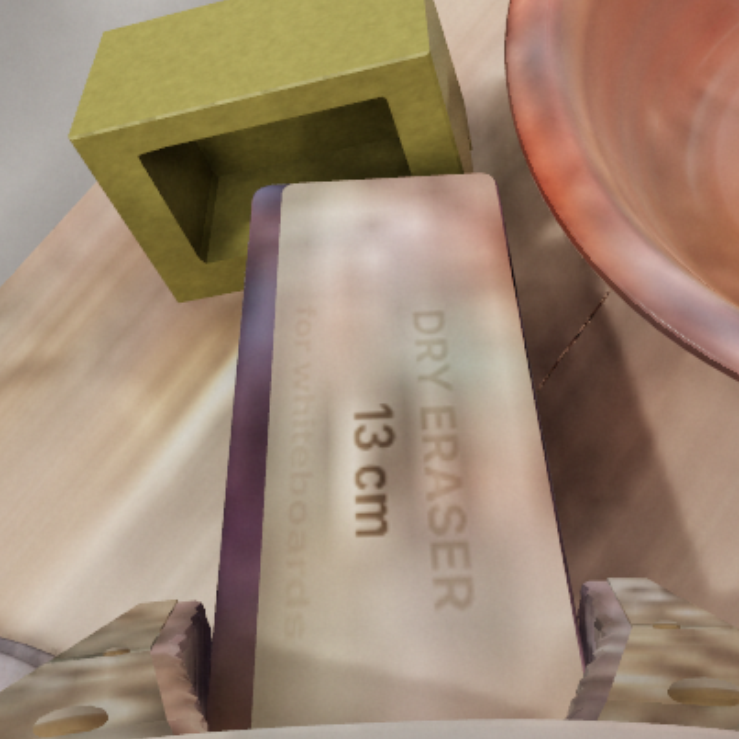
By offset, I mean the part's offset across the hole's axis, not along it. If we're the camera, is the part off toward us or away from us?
away from us

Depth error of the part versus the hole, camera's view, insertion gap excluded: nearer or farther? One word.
farther

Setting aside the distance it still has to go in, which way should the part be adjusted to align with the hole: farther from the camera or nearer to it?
Nearer

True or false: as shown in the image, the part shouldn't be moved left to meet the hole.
False

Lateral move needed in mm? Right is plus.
-21.2 mm

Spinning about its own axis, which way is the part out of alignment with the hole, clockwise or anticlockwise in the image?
It's out clockwise.
